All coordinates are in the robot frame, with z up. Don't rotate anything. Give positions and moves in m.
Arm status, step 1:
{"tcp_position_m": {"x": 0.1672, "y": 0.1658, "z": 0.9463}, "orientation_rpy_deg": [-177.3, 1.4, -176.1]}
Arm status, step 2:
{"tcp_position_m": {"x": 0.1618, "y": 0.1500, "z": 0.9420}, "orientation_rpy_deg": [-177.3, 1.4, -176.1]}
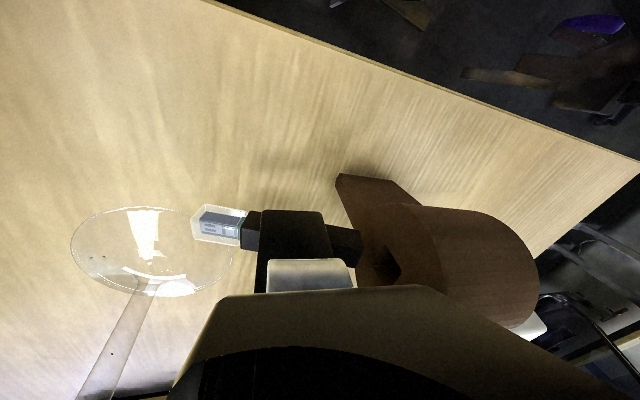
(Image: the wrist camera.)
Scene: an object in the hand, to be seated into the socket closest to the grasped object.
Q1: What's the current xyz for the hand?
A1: {"x": 0.1618, "y": 0.1500, "z": 0.9420}
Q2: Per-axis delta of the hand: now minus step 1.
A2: {"x": -0.0054, "y": -0.0158, "z": -0.0043}
